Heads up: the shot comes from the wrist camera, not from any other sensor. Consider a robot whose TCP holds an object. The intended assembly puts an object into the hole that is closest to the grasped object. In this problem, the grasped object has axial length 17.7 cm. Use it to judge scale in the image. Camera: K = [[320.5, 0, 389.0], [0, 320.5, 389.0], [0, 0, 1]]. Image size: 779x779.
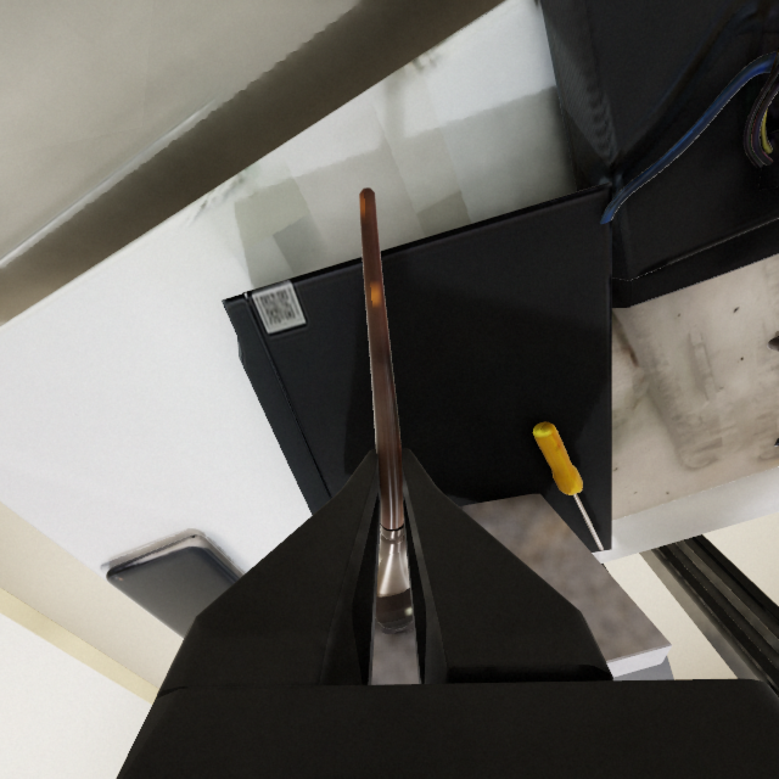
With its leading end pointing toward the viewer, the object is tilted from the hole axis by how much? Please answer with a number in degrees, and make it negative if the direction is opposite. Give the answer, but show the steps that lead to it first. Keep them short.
If it were straight, the object would be seen about 29° from end-on
It's seen about 28° from end-on
Its rear end leans 29 - 28 = 1° toward the viewer, so its leading end points away from the viewer
Answer: -1

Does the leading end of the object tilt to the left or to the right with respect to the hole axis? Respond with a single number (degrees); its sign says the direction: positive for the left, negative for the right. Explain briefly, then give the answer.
Leading end at [400, 627]
50 mm back along its center line: [395, 556]
If it were straight, that would be at [399, 554]
The difference has a component of 3.6 px to the left
At about 2.46 px/mm, that's 3.6 / 2.46 = 1.5 mm
Its rear end leans asin(1.5 / 50) = 2° that way, so its leading end points to the right
Answer: -2

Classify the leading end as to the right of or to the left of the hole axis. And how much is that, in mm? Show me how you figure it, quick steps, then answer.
Leading end at [400, 627], hole at [403, 624]
Gap along the axis ≈ 4.4 mm
Pushed straight in, it lands at [400, 633]
Its miss has a component of 3.1 px to the left
Scale that way ≈ 2.07 px/mm
Offset = 3.1 / 2.07 = 1.5 mm
Answer: left, 1.5 mm

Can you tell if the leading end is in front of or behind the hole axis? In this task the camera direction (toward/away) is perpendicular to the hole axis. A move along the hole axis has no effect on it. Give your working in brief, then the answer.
Leading end at [400, 627], hole at [403, 624]
Gap along the axis ≈ 4.4 mm
Pushed straight in, it lands at [400, 633]
Its miss has a component of 8.4 px toward the viewer
Scale that way ≈ 2.27 px/mm
Offset = 8.4 / 2.27 = 3.7 mm
Answer: in front

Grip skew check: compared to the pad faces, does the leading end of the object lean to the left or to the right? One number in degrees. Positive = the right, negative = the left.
+1

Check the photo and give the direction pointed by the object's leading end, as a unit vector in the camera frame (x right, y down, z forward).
[0.05, 0.90, 0.43]
